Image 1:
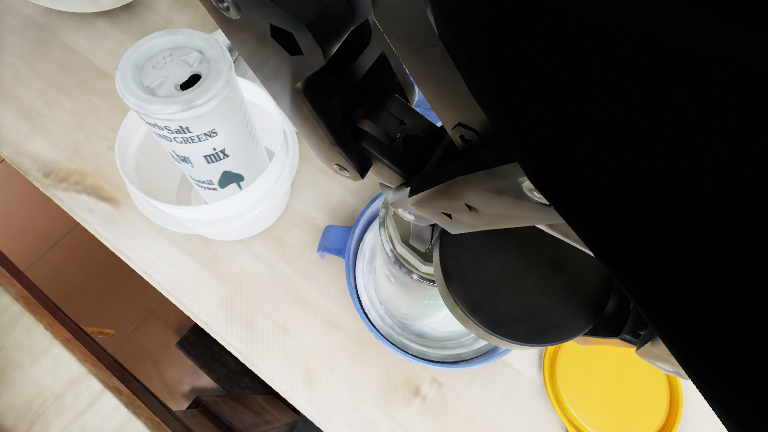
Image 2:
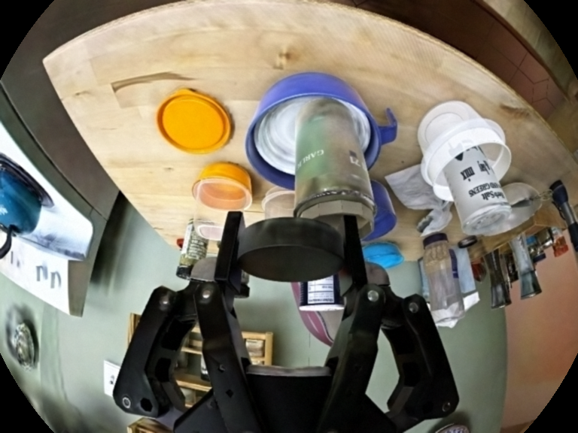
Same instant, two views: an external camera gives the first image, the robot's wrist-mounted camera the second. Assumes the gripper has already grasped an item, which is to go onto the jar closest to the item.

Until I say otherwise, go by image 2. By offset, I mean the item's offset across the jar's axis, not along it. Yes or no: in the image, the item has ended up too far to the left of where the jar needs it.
Yes
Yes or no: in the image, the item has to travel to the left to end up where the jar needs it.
No
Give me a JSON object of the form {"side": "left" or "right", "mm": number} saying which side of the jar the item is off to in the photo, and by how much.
{"side": "left", "mm": 24}
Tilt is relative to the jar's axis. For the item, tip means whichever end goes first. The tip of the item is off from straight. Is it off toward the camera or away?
away
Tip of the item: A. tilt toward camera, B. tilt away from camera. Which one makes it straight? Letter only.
A
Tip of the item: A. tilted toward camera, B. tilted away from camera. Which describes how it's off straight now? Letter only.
B
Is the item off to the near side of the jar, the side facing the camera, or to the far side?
near
